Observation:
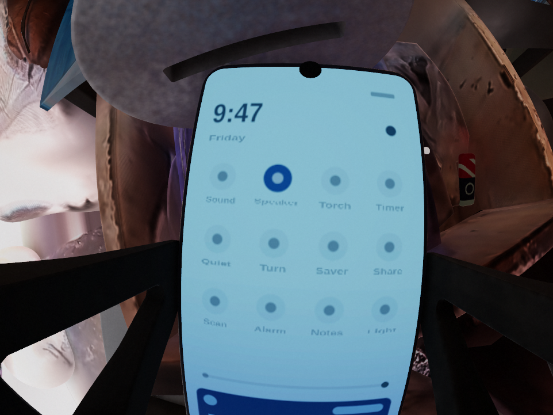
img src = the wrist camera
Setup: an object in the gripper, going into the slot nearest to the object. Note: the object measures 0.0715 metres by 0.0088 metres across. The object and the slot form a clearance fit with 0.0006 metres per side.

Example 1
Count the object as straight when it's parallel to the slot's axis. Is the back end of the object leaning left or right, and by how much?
Left, 18°

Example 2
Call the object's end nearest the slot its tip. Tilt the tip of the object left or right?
Left

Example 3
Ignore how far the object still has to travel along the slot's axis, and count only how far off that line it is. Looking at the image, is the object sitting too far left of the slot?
No
